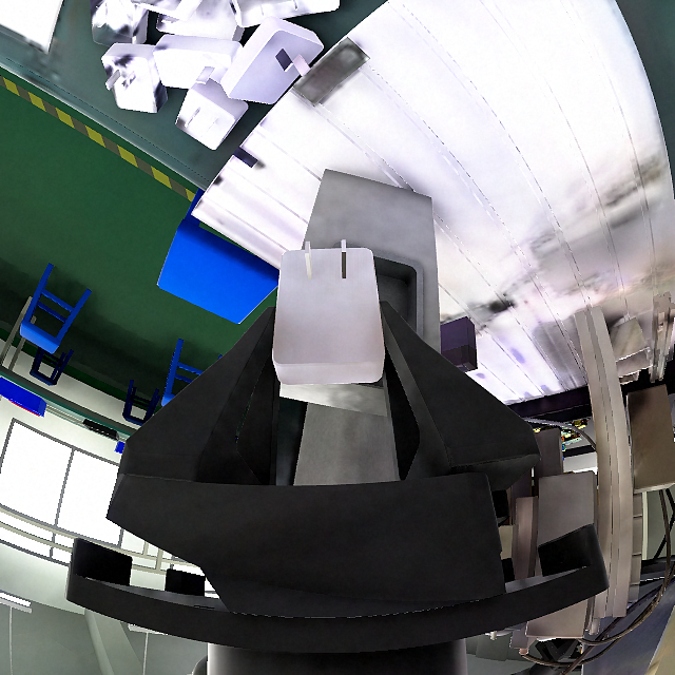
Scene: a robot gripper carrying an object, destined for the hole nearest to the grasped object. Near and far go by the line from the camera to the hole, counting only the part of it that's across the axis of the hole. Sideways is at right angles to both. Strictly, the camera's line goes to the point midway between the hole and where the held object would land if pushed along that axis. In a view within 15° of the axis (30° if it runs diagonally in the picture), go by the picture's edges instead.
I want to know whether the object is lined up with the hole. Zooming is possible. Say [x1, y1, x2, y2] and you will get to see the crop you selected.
[140, 170, 530, 560]
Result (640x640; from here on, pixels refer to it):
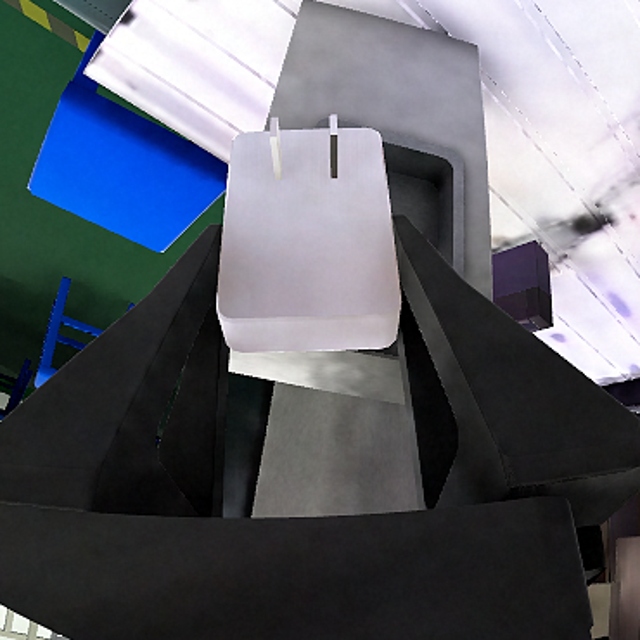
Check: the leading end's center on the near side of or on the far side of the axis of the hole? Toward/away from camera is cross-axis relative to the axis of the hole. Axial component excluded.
near side
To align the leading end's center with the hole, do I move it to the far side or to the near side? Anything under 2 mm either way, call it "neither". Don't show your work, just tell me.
far side
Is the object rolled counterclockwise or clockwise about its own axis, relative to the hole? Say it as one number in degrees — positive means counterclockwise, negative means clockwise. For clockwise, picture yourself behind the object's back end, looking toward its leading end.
9.0
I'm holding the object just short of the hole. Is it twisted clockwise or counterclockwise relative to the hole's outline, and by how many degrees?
Counterclockwise, 9.0 degrees.
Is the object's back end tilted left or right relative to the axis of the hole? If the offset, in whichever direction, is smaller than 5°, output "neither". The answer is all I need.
left
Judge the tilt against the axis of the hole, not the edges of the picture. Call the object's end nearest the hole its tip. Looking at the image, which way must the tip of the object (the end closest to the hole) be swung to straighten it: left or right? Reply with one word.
left
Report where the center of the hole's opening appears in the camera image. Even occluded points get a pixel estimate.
[384, 218]
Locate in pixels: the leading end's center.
[309, 248]
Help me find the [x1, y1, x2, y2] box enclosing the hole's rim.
[296, 127, 453, 325]
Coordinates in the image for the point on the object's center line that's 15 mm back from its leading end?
[306, 209]
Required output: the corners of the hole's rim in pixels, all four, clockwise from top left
[326, 127], [453, 160], [451, 325], [296, 293]
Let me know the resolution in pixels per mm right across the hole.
3.6
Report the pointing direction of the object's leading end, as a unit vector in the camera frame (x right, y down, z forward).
[0.02, 0.53, 0.85]
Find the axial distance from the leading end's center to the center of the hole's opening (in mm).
10.7
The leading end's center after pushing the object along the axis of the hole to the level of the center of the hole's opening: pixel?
[302, 269]
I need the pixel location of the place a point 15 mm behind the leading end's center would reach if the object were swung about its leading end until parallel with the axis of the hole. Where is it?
[321, 213]
